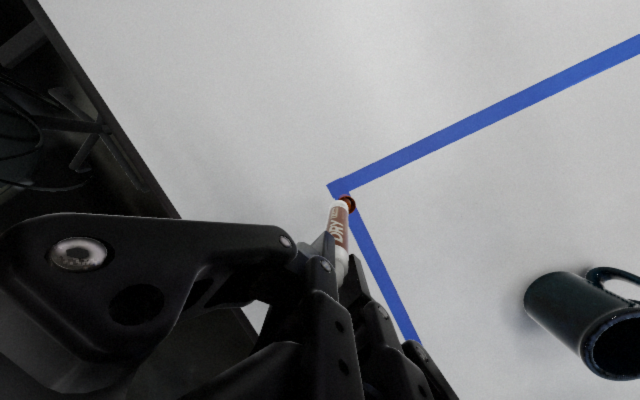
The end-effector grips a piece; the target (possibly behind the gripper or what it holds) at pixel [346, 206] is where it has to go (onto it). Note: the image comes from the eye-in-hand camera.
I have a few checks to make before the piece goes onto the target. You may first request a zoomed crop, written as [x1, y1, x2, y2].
[280, 170, 380, 270]
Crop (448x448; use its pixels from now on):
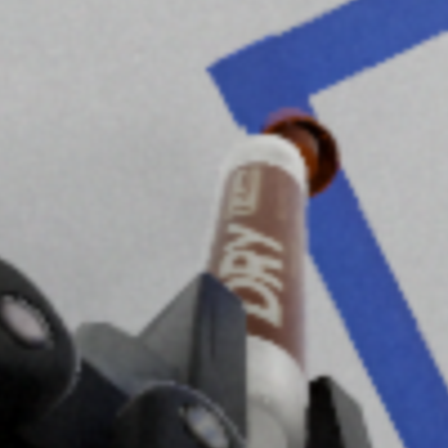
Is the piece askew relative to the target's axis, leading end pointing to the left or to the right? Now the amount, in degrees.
4° right
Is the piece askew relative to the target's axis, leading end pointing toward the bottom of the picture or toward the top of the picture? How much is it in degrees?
6° up
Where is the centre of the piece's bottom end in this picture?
(263,173)
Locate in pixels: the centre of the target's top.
(298,165)
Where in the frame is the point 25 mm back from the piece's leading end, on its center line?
(258,220)
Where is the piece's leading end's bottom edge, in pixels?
(262,212)
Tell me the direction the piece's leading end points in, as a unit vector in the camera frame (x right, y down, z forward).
[0.12, -0.31, 0.94]
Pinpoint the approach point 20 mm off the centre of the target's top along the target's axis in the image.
(305,190)
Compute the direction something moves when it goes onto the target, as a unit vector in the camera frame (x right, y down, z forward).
[0.05, -0.22, 0.97]
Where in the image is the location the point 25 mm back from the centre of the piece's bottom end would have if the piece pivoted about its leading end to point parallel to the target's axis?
(268,208)
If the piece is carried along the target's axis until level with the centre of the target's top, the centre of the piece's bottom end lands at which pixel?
(262,166)
